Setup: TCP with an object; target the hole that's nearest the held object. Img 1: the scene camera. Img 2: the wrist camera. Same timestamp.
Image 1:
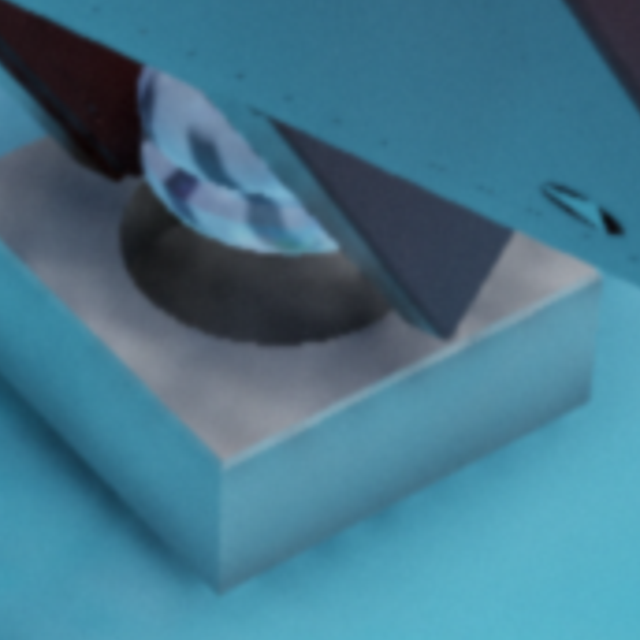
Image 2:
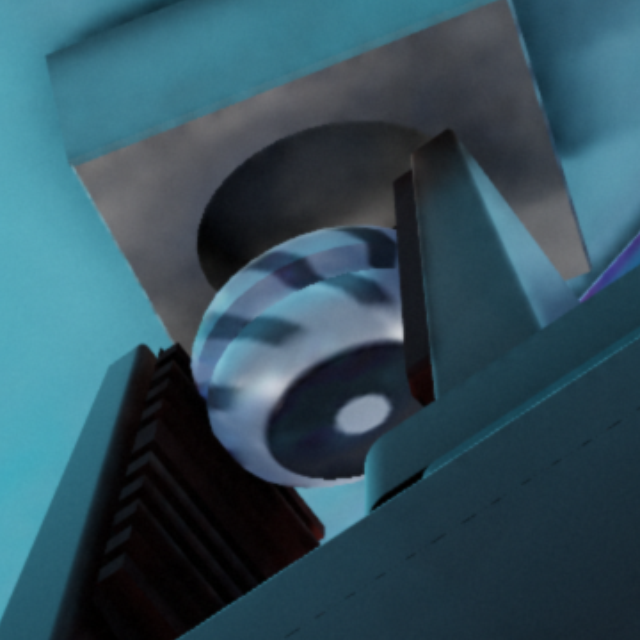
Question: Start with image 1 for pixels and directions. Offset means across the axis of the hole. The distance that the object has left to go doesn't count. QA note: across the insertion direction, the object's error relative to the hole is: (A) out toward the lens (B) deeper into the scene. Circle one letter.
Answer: A

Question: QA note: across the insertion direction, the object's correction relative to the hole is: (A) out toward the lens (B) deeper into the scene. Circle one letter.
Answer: B

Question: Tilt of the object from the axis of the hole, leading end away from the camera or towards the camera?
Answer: Towards

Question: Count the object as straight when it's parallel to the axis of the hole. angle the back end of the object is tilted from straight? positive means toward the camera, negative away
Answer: -4°

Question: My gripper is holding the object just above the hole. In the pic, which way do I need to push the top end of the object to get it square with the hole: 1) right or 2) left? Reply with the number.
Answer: 1

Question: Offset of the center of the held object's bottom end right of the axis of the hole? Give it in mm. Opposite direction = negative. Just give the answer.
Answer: +1.4
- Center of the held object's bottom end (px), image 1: [294, 184]
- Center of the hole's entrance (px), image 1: [274, 237]
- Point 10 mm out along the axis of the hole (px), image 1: [277, 137]
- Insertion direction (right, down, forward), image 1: [-0.02, 0.71, 0.70]
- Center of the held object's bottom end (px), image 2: [315, 305]
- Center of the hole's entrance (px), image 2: [333, 225]
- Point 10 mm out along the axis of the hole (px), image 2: [362, 311]
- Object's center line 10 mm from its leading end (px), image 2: [355, 396]
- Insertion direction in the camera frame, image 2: [-0.20, -0.68, 0.70]
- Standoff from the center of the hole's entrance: 8.4 mm
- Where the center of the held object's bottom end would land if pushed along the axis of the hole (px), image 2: [292, 233]
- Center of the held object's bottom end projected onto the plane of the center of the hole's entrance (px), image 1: [291, 267]
